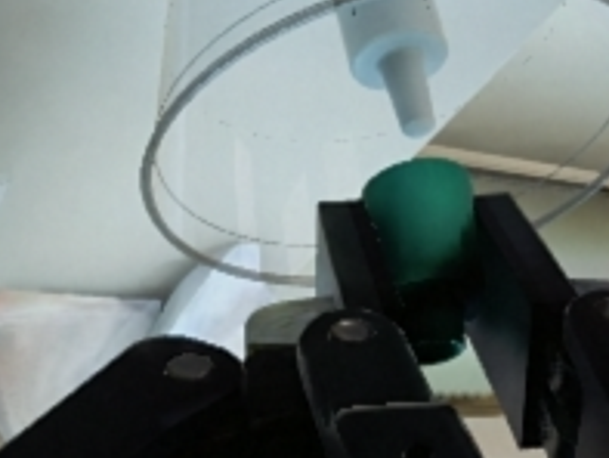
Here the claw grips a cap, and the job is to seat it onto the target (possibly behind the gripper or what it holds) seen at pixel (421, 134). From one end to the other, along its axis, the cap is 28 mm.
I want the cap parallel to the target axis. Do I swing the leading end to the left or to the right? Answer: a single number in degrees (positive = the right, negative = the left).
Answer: -8.4
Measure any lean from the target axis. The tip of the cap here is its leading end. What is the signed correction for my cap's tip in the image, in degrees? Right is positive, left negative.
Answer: -8.4°
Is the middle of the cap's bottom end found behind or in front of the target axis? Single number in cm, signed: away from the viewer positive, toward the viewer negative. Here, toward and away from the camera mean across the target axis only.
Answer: -1.01
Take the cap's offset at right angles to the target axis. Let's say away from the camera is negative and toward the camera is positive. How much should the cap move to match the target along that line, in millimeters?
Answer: -10.1 mm
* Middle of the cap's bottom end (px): (415, 186)
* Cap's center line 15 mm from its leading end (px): (423, 274)
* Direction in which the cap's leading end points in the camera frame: [-0.01, -0.80, 0.60]
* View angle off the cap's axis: 59.2°
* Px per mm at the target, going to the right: 6.0
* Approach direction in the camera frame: [-0.16, -0.79, 0.59]
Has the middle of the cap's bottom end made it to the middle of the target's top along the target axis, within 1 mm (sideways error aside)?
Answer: No
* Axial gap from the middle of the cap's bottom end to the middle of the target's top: 1.47 cm
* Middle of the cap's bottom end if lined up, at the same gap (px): (443, 210)
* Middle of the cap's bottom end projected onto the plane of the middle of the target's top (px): (393, 108)
